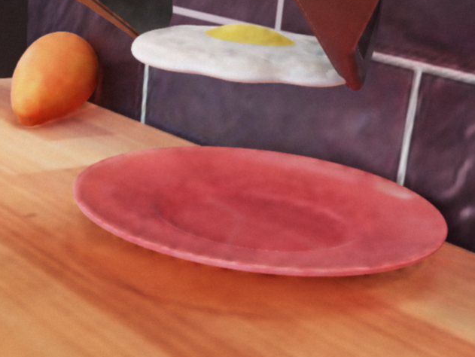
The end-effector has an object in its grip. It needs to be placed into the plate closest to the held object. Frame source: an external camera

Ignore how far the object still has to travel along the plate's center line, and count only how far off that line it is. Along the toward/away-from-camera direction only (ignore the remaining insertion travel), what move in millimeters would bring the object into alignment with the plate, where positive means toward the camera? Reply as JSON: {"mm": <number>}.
{"mm": 4}
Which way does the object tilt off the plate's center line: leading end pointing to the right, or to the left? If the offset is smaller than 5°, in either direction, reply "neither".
neither
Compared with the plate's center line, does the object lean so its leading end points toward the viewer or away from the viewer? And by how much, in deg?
Away, 1°
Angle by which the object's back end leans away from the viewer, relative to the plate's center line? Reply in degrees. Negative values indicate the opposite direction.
-1
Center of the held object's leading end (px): [248, 64]
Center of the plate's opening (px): [262, 198]
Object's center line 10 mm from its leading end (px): [252, 24]
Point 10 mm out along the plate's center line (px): [266, 162]
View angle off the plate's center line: 72°
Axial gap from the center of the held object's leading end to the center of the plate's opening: 34 mm
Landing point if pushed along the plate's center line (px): [234, 191]
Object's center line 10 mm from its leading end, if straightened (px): [252, 24]
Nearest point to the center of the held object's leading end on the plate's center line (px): [277, 69]
